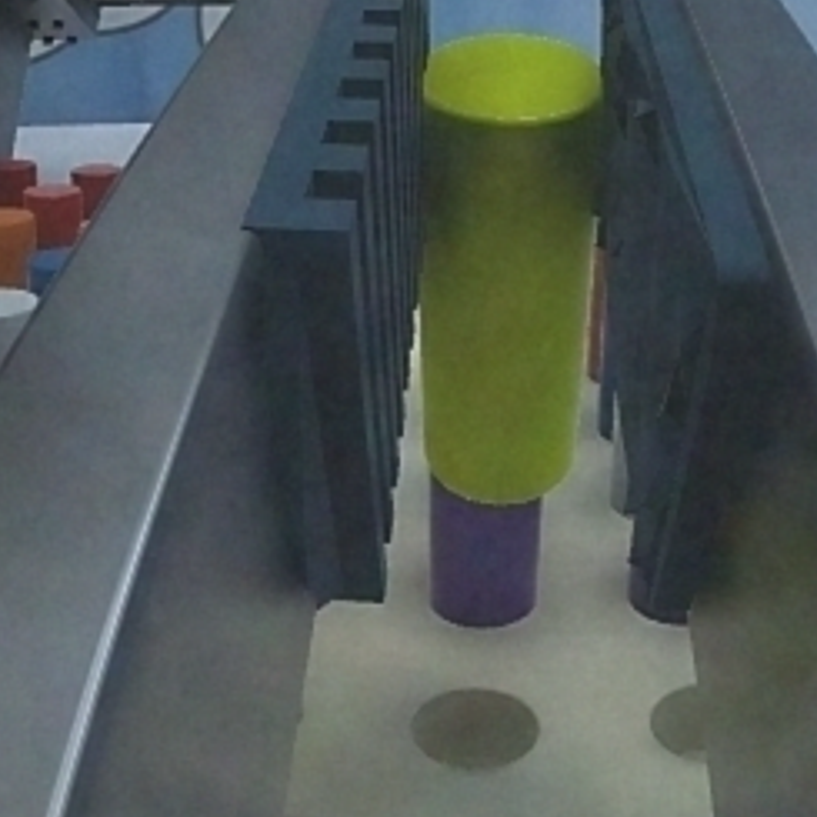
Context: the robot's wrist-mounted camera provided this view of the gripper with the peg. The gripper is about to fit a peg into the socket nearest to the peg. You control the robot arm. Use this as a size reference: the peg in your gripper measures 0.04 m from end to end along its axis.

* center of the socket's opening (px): x=475, y=726
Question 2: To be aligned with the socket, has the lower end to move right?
no
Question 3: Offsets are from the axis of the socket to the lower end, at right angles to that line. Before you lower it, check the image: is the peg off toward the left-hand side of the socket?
No
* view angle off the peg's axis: 42°
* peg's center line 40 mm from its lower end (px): x=509, y=76
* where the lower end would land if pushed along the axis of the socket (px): x=491, y=726
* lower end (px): x=500, y=449
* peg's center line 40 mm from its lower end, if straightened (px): x=509, y=27
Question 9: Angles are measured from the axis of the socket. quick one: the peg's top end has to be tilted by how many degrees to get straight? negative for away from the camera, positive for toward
-21°
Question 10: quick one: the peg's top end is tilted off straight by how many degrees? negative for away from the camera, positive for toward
+21°
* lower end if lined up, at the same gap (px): x=481, y=449
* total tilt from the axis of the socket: 21°
